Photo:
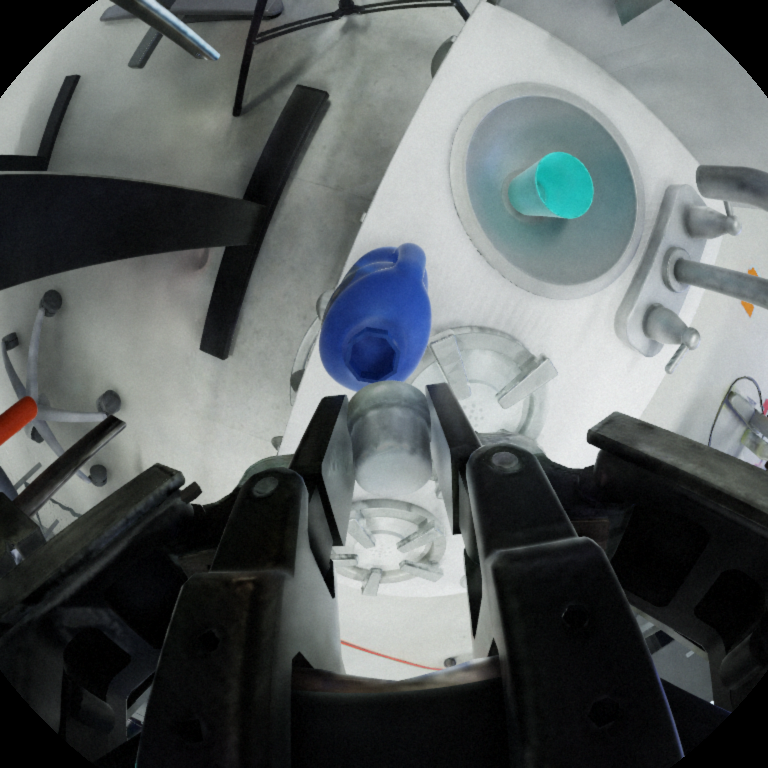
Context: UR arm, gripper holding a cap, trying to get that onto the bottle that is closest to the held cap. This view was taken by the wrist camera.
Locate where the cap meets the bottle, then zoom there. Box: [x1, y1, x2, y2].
[220, 270, 490, 540]
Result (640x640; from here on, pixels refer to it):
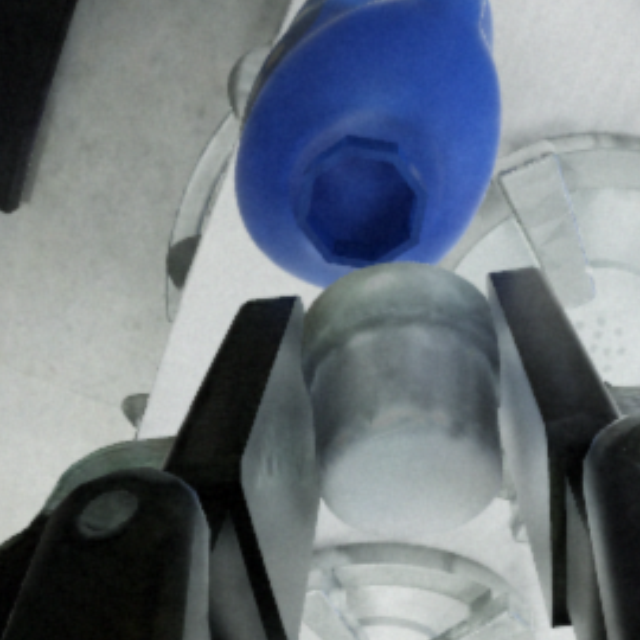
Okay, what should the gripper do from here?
Swing the cap's back end 2 degrees left and 10 degrees closer to the camera, pivoting on its leading end. Shift the cap 5 mm left and 9 mm closer to the camera. Then guide it straight on.
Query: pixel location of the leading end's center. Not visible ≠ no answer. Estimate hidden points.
[399, 341]
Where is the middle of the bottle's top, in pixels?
[361, 210]
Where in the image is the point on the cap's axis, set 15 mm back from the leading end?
[406, 428]
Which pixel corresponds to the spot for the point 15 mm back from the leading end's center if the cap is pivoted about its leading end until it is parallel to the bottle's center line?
[401, 409]
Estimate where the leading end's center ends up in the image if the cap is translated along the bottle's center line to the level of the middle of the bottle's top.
[396, 266]
